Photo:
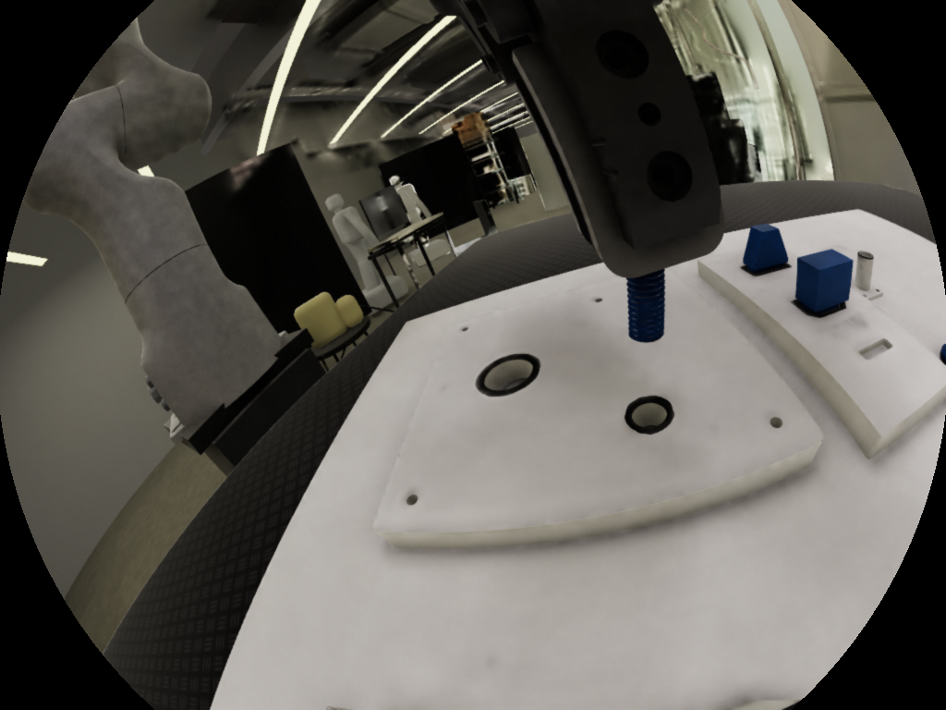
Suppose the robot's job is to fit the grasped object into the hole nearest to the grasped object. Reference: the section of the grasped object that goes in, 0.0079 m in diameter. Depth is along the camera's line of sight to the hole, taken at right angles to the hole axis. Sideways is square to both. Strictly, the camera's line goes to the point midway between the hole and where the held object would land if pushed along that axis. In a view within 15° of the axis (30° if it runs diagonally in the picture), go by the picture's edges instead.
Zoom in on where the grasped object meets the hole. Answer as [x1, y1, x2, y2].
[540, 250, 750, 460]
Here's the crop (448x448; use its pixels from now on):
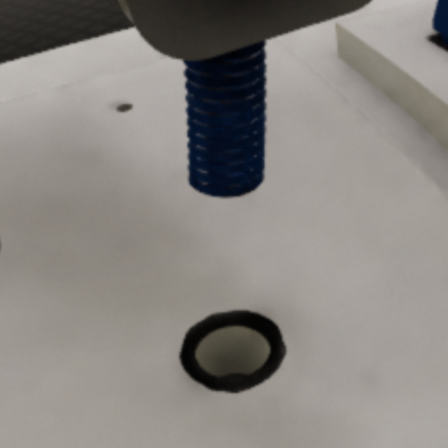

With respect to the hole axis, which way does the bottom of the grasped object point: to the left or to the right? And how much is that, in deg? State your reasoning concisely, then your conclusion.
Bottom at [226, 177]
10 mm back along its center line: [225, 85]
If it were straight, that would be at [213, 87]
The difference has a component of 12.0 px to the right
At about 10.28 px/mm, that's 12.0 / 10.28 = 1.2 mm
Its upper end leans asin(1.2 / 10) = 7° that way, so its bottom points to the left
Final answer: left, 7°

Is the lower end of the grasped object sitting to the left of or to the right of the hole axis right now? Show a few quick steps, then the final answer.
Bottom at [226, 177], hole at [232, 348]
Gap along the axis ≈ 20.7 mm
Pushed straight in, it lands at [237, 326]
Its miss has a component of 6.1 px to the right
Scale that way ≈ 8.33 px/mm
Offset = 6.1 / 8.33 = 0.7 mm
Final answer: right

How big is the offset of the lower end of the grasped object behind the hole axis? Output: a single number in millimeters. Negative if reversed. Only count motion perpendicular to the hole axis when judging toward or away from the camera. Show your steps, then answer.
Bottom at [226, 177], hole at [232, 348]
Gap along the axis ≈ 20.7 mm
Pushed straight in, it lands at [237, 326]
Its miss has a component of 21.6 px away from the viewer
Scale that way ≈ 6.1 px/mm
Offset = 21.6 / 6.1 = 3.5 mm
Final answer: 3.5

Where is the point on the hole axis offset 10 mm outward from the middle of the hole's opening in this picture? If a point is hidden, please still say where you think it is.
[228, 282]

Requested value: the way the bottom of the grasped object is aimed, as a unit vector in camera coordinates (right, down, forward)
[0.26, 0.82, 0.51]

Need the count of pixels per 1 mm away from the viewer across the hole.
6.3
